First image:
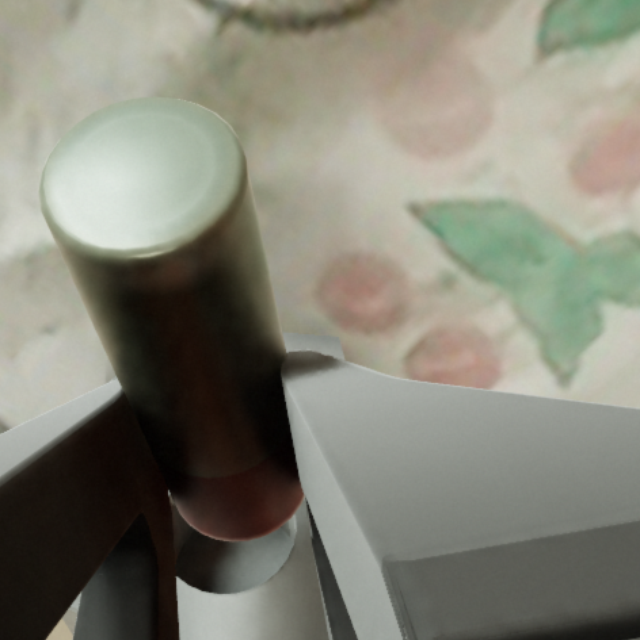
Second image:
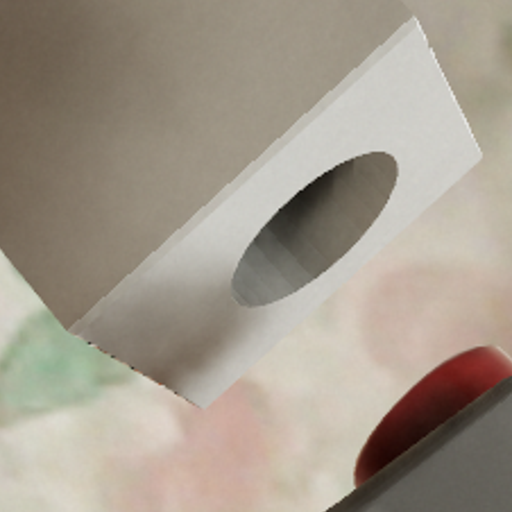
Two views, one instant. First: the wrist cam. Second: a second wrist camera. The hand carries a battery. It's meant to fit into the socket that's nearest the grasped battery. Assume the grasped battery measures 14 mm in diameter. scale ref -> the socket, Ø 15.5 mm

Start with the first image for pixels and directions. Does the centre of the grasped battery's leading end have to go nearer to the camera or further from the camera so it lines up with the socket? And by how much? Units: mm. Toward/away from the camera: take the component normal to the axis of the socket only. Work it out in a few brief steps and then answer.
The first image: leading end at [242, 483], socket at [227, 526]
The second image: leading end at [410, 401], socket at [315, 231]
Let g be the gap along the axis, d the offset away from the first image's camera, and s the offset to the right in the first image
s ≈ 2.6 mm
In the first image it looks 3.9 mm out along the axis: 0.39 g + 0.92 d - 0.02 s = 3.9
In the second image it looks 13.3 mm out along the axis: 0.93 g + 0.29 d + 0.21 s = 13.3
Solving: g = 14.3 mm, d = -1.7 mm
=> Further, 1.7 mm
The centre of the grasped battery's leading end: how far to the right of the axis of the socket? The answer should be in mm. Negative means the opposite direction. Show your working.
Leading end at [242, 483], socket at [227, 526]
Gap along the axis ≈ 14.2 mm
Pushed straight in, it lands at [252, 536]
Its miss has a component of 23.0 px to the right
Scale that way ≈ 9.01 px/mm
Offset = 23.0 / 9.01 = 2.6 mm
=> 2.6
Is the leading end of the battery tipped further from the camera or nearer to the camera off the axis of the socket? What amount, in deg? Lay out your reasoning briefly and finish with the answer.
If it were straight, the battery would be seen about 25° from end-on
It's seen about 26° from end-on
Its rear end leans 26 - 25 = 1° further from the camera, so its leading end points nearer to the camera
=> Nearer, 1°
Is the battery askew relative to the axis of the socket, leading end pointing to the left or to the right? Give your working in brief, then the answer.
Leading end at [242, 483]
50 mm back along its center line: [139, 169]
If it were straight, that would be at [184, 169]
The difference has a component of 44.2 px to the left
At about 15.16 px/mm, that's 44.2 / 15.16 = 2.9 mm
Its rear end leans asin(2.9 / 50) = 3° that way, so its leading end points to the right
=> Right
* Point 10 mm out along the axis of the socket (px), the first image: [218, 490]
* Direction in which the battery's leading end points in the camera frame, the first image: [0.09, 0.54, 0.83]
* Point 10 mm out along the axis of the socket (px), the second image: [404, 329]
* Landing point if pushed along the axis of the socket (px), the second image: [284, 260]
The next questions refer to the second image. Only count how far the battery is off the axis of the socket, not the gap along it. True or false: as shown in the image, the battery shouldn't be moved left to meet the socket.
True
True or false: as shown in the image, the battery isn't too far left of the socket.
False
